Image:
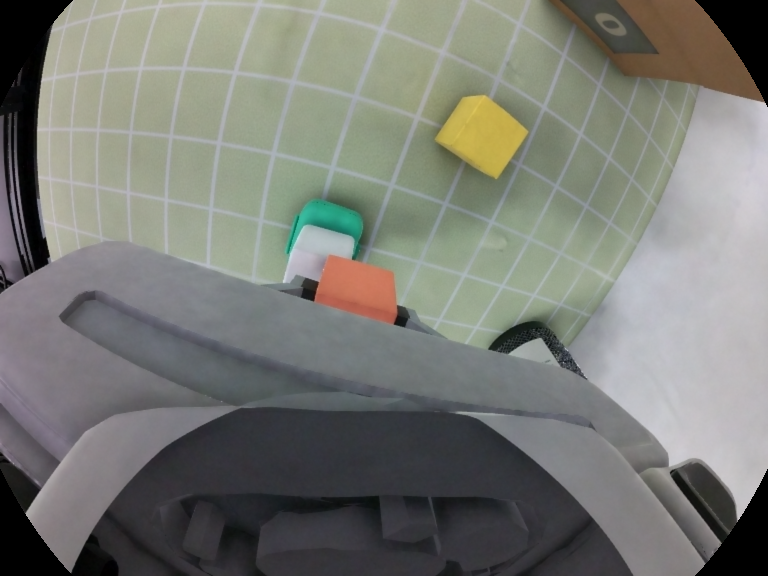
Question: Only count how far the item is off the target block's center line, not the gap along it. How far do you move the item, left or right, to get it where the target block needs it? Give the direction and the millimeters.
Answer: 22.0 mm left
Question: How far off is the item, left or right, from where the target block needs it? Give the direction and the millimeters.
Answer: 22.0 mm right
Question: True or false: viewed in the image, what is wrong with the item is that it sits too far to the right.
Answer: True
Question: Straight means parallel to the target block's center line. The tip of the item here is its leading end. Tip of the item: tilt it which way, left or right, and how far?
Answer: 6° to the left
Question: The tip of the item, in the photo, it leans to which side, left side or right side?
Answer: right
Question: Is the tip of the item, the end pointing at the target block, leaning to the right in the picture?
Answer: Yes
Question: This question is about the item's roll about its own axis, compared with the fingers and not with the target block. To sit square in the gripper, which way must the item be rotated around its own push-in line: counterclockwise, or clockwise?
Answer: It must be rotated clockwise, by 4 degrees.
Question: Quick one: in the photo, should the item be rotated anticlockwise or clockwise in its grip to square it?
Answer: It should be rotated clockwise in its grip.
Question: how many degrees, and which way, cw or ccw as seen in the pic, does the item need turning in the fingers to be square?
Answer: 4° cw
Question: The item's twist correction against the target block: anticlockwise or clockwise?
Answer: The twist correction is clockwise.
